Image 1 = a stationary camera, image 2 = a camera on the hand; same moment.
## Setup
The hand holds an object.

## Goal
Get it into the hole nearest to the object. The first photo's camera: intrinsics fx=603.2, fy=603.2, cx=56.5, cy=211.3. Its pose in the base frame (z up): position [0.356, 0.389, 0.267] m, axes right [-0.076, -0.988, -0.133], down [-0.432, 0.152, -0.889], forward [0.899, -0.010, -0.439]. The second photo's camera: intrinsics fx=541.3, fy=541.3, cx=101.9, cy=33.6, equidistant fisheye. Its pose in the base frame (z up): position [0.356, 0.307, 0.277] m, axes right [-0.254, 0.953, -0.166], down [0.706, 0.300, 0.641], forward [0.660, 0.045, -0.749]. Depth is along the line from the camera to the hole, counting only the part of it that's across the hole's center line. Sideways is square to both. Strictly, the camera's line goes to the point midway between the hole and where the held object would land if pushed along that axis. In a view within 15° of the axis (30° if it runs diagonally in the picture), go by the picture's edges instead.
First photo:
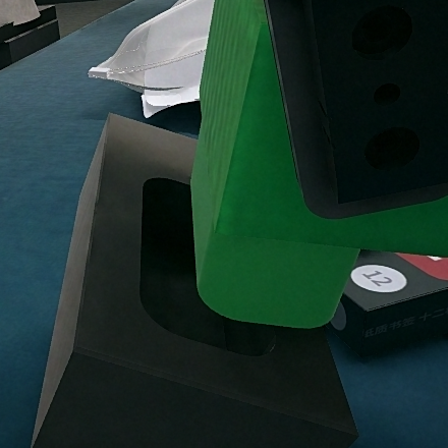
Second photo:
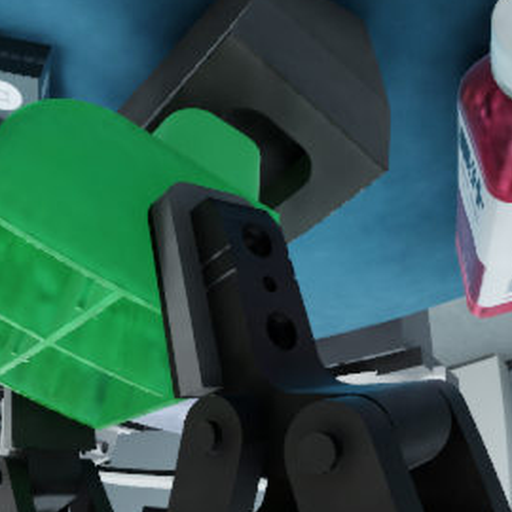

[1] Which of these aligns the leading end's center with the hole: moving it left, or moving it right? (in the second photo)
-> right
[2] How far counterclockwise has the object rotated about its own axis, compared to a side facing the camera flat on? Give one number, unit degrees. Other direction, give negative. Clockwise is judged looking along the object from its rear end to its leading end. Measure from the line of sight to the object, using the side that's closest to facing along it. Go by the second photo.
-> -25
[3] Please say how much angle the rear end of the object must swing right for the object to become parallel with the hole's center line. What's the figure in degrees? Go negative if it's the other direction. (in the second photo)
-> -14
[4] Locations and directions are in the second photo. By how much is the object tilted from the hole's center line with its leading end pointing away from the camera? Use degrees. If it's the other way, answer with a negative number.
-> -1
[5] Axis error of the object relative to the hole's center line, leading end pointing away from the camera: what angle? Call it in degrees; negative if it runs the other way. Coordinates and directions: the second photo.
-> -1
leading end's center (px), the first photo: [252, 235]
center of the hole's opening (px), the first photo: [200, 251]
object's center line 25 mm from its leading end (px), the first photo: [277, 143]
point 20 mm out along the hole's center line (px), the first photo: [237, 181]
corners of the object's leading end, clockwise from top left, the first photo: [189, 166], [292, 176], [343, 334], [198, 317]
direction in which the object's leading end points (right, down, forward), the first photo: [-0.02, 0.81, 0.58]
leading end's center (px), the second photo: [164, 189]
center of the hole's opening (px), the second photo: [213, 195]
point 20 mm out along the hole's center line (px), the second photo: [188, 240]
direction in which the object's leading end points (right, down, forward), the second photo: [0.25, -0.46, 0.85]
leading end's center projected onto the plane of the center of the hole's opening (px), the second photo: [171, 180]
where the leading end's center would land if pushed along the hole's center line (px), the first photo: [244, 250]
